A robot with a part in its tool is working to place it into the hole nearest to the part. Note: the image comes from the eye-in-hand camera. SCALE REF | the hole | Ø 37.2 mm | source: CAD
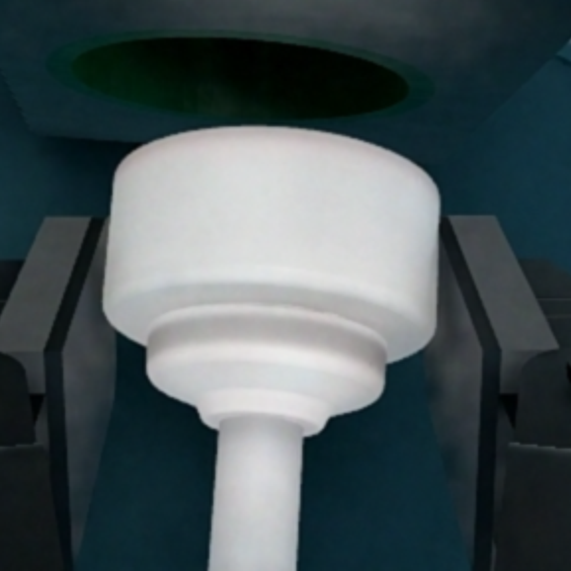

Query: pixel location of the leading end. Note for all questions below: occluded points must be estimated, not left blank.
(275, 191)
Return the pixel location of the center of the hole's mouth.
(239, 82)
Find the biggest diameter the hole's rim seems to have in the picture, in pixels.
337 px
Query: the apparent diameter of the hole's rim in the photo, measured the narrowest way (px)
80 px
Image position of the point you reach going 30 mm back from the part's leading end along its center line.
(259, 469)
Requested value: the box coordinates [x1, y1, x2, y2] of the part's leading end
[115, 123, 439, 246]
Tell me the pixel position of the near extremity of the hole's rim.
(239, 38)
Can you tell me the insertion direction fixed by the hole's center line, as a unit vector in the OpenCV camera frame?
[0.07, -0.98, 0.19]
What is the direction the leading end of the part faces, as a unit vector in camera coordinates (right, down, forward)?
[0.07, -0.91, 0.40]
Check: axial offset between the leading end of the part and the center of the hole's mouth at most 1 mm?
no
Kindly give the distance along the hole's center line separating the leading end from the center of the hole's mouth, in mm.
12 mm
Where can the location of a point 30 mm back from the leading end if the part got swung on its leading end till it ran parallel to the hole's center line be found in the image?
(258, 474)
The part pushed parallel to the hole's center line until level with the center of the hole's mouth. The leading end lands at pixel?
(282, 85)
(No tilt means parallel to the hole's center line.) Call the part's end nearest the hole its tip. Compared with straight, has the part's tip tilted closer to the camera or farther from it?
Farther from the camera.
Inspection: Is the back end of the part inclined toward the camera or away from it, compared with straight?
The back end is inclined 12.7° toward the camera.
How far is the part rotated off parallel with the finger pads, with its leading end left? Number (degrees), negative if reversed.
-3.6
